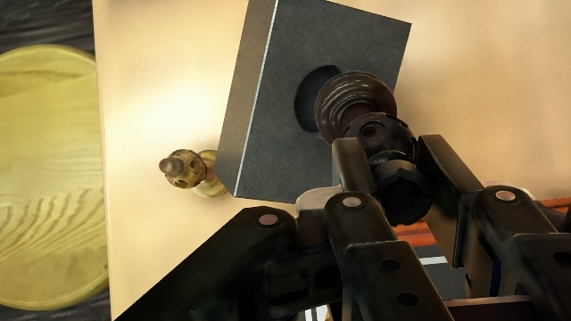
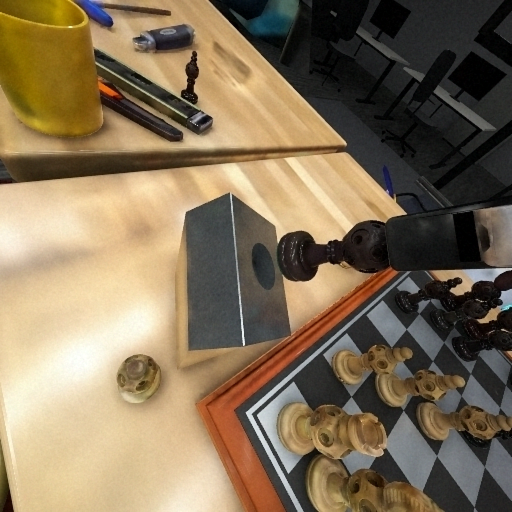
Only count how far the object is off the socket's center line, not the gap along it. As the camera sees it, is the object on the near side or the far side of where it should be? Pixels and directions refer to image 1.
the far side
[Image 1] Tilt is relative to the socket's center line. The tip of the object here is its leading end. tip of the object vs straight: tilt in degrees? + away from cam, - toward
+13°
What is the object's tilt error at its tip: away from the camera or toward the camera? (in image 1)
The tip is off by 13° away from the camera.
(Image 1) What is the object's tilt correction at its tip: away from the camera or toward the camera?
The tip needs 13° toward the camera.
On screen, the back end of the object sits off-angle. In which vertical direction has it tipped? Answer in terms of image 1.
Down
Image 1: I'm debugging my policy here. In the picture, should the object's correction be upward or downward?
Downward
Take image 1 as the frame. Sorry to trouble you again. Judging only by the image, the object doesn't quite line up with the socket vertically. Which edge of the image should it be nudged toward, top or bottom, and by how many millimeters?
Bottom, 2 mm
